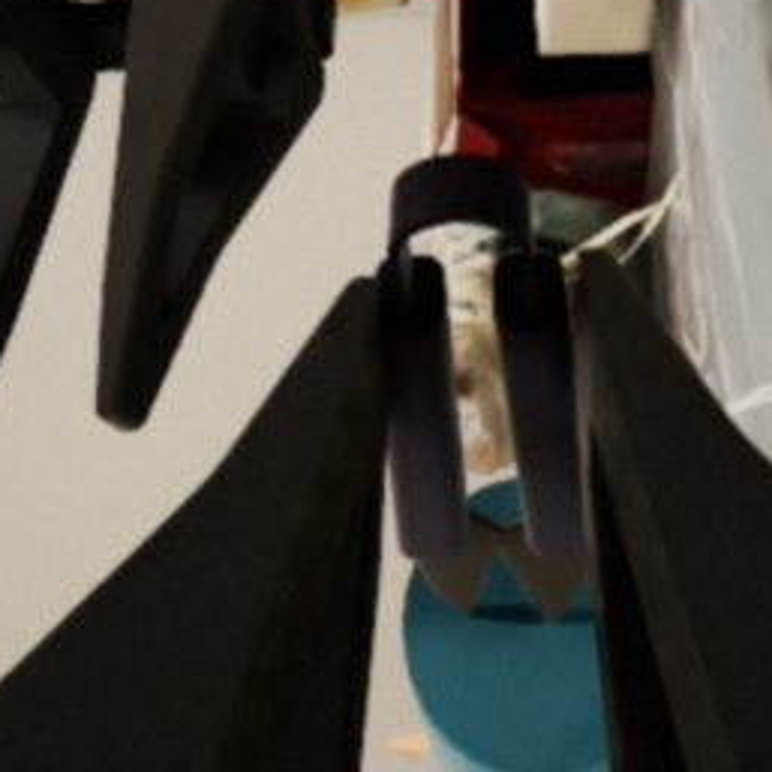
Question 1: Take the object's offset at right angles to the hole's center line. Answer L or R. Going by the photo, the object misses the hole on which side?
L
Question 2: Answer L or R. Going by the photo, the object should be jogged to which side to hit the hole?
R
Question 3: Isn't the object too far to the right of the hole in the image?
No
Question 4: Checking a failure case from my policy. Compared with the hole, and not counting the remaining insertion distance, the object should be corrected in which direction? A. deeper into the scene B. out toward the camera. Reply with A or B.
A
